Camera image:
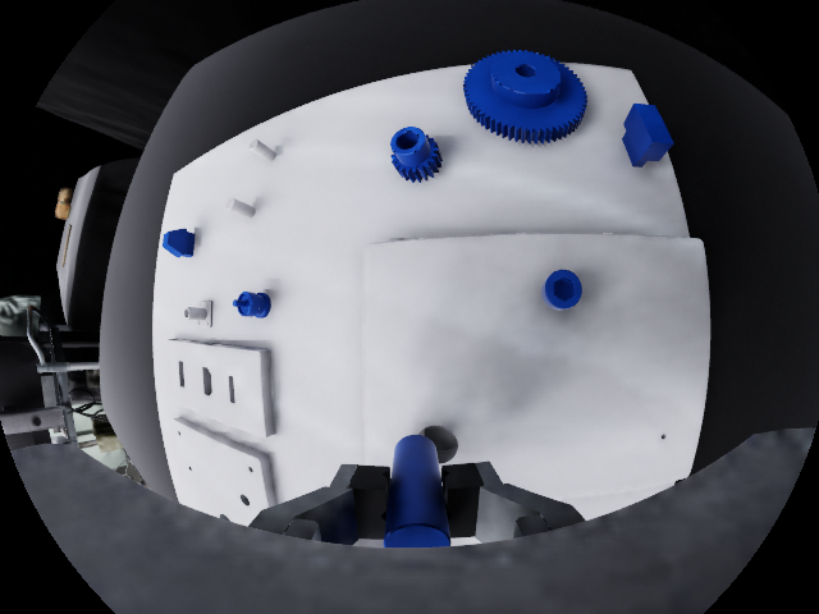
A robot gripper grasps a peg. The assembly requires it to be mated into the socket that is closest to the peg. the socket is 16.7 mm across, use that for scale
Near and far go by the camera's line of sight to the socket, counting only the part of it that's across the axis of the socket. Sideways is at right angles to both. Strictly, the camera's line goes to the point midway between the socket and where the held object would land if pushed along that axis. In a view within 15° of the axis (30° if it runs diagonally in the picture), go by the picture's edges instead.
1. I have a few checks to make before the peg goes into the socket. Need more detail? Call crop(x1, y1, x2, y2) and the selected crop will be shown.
crop(270, 350, 520, 600)
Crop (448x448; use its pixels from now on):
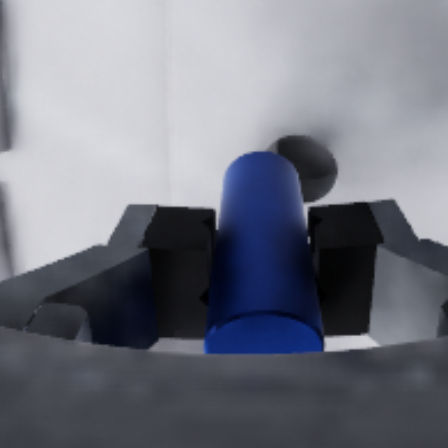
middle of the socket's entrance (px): x=299, y=170
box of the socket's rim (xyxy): [261, 135, 337, 203]
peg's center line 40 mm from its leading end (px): x=263, y=309
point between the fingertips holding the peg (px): x=262, y=237
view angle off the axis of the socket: 26°
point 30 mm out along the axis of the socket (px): x=262, y=236
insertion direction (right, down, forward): [0.29, 0.06, 0.96]
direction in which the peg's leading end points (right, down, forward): [0.01, -0.02, 1.00]
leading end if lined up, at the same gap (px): x=292, y=181
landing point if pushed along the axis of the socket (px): x=268, y=171

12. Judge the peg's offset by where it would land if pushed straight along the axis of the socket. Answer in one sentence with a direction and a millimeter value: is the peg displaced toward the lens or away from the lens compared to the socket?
It is displaced 3.9 mm away from the lens.

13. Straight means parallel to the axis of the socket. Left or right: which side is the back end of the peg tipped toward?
Right

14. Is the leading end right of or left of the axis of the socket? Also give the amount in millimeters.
left, 5.6 mm

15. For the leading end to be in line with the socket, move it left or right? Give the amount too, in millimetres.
right, 5.6 mm
